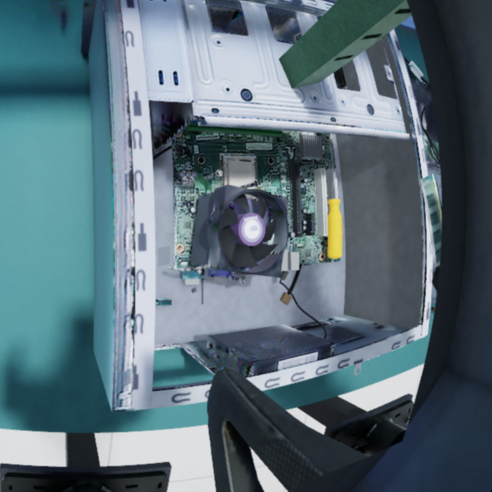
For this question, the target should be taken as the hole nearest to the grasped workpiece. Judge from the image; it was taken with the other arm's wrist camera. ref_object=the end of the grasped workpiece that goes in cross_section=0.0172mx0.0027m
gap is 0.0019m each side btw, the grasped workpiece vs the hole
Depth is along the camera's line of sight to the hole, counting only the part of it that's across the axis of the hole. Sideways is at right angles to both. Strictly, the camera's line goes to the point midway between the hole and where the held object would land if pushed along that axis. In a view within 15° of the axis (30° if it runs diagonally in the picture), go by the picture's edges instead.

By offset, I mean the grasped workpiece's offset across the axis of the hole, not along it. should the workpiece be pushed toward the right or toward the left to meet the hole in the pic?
toward the left
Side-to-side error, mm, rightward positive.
4.3 mm
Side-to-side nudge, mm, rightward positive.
-4.3 mm
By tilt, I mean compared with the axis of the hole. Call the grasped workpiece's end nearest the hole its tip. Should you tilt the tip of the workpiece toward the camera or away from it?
toward
